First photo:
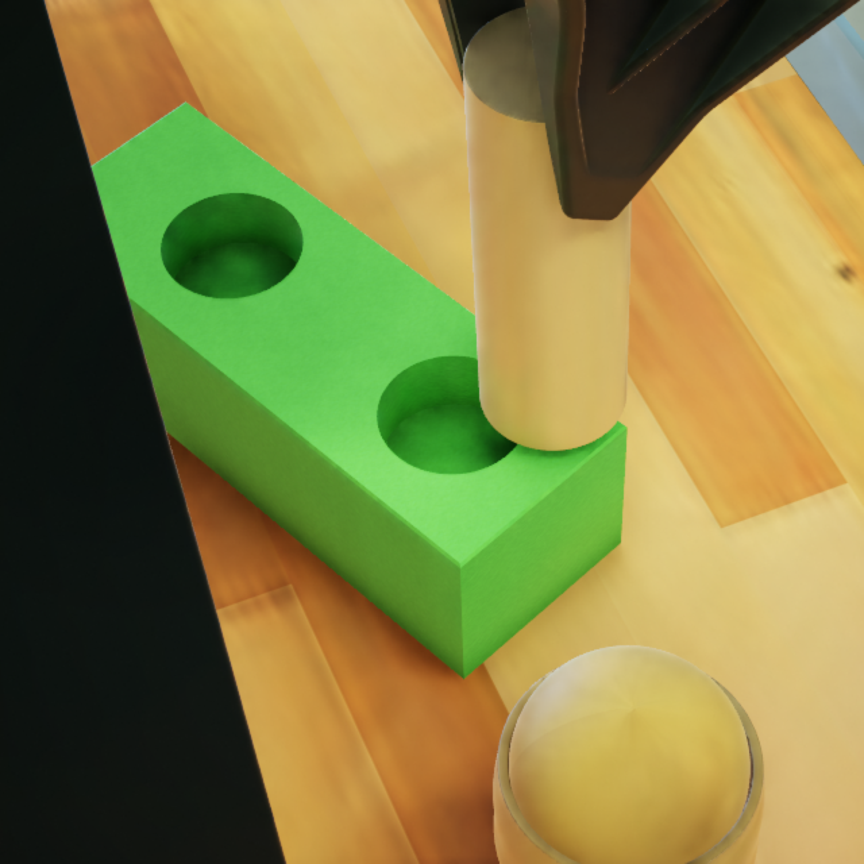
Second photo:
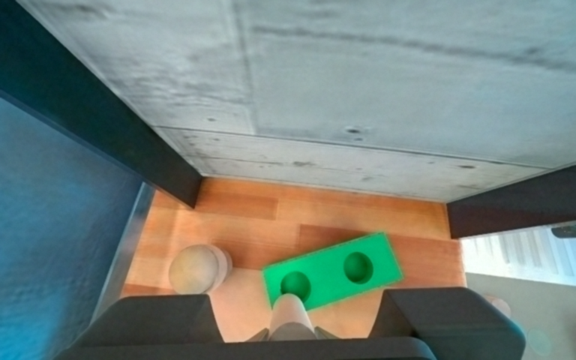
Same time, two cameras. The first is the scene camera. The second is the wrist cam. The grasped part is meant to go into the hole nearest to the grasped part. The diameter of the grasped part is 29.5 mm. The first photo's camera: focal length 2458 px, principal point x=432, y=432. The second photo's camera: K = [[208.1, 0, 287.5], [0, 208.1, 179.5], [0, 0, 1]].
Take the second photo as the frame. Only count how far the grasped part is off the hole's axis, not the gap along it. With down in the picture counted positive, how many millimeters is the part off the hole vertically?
19.3 mm

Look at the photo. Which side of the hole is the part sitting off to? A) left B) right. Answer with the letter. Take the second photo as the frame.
A
